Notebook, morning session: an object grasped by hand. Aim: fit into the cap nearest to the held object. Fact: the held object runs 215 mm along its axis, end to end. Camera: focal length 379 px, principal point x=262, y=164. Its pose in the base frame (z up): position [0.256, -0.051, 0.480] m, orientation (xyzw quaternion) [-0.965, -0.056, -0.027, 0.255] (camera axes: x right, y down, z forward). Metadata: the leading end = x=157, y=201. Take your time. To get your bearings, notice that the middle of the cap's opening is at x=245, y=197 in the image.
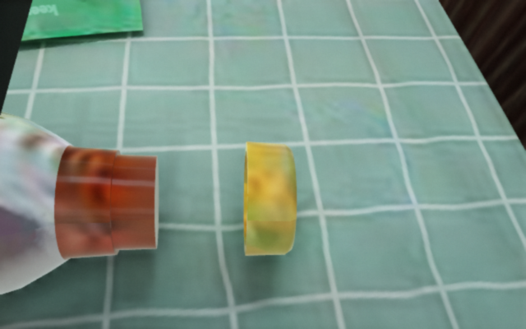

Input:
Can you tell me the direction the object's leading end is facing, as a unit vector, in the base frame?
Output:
[0.97, 0.21, -0.14]
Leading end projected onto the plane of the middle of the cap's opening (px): x=245, y=202
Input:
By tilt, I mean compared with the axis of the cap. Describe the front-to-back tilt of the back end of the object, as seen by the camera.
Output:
Leaning toward the camera
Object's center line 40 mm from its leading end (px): x=39, y=203
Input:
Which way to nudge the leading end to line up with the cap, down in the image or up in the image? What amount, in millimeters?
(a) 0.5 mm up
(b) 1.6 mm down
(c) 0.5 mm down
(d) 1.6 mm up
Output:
d
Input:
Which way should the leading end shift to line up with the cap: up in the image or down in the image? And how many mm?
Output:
Up, 1.6 mm
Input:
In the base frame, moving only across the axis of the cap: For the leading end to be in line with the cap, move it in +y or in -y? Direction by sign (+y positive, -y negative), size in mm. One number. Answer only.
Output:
+0.4
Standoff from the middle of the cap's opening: 33.1 mm
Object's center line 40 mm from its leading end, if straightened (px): x=46, y=201
